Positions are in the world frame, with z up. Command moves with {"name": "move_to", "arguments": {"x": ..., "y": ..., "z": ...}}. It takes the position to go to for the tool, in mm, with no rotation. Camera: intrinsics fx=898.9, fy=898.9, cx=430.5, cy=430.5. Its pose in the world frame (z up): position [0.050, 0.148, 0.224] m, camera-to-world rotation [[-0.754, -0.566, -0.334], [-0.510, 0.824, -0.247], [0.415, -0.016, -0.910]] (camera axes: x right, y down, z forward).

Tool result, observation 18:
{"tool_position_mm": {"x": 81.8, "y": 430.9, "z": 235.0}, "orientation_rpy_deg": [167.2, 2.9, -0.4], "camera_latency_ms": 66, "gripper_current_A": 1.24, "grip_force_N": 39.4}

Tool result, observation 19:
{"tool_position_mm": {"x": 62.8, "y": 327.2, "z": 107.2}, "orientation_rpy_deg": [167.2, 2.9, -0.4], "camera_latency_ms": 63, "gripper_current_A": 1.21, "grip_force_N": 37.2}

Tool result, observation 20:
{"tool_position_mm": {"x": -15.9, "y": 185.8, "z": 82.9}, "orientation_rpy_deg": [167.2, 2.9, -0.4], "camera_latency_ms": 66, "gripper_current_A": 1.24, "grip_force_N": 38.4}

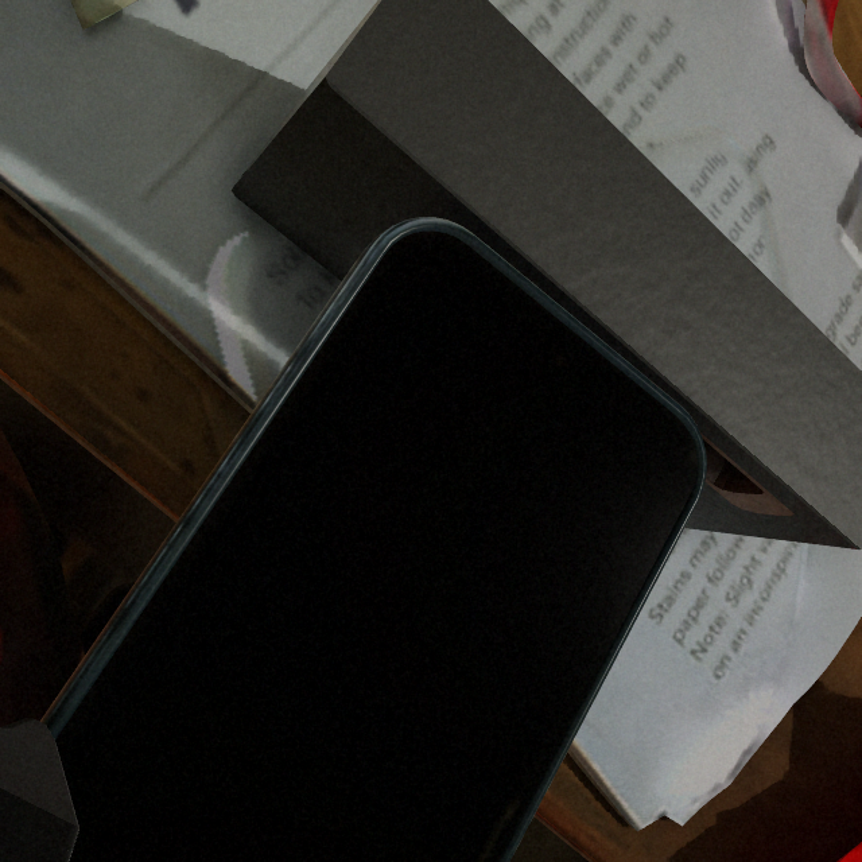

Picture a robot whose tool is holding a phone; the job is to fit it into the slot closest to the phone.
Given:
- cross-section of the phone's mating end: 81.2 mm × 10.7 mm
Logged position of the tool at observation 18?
{"x": 81.8, "y": 430.9, "z": 235.0}
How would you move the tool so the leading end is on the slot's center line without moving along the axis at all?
{"name": "move_to", "arguments": {"x": -38.9, "y": 185.8, "z": 69.3}}
